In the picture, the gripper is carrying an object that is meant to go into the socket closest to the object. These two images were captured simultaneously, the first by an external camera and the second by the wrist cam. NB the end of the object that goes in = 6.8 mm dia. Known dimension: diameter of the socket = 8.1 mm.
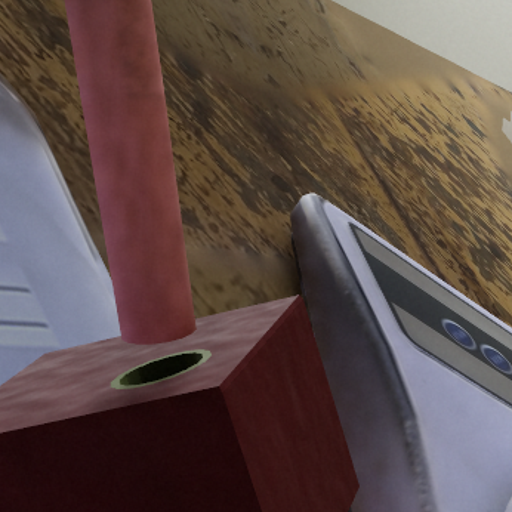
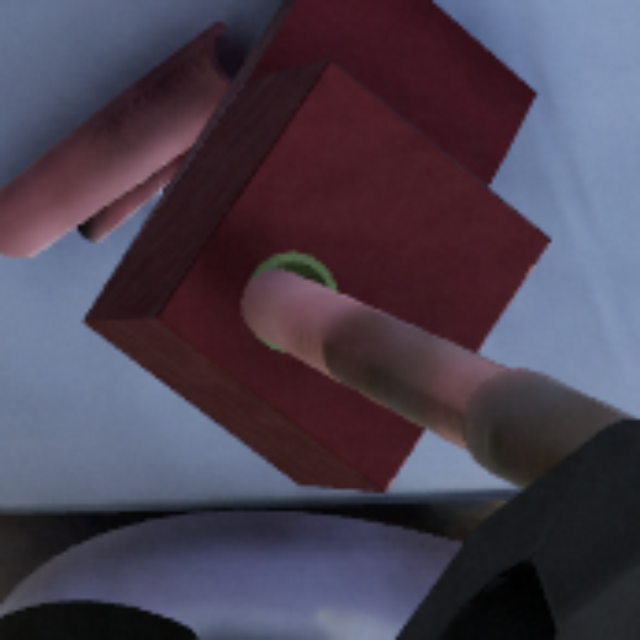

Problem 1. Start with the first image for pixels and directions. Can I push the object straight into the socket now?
Not yet. Tilt the object's back end 10° left and 6° away from the camera, pivoting on its leading end. Move the object 0.07 cm left and 0.31 cm away from the camera. Then push it straight in.
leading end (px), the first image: [160, 343]
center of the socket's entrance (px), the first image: [161, 368]
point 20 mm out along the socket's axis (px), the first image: [88, 160]
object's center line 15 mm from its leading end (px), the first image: [135, 178]
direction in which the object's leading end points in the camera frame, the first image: [0.07, 0.93, 0.36]
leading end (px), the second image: [272, 302]
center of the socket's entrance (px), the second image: [292, 302]
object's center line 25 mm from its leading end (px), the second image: [342, 337]
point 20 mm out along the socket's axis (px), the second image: [374, 297]
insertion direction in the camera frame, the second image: [-0.31, -0.05, 0.95]
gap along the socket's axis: 0.30 cm
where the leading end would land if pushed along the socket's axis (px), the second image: [261, 303]
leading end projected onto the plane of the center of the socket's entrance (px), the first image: [170, 373]
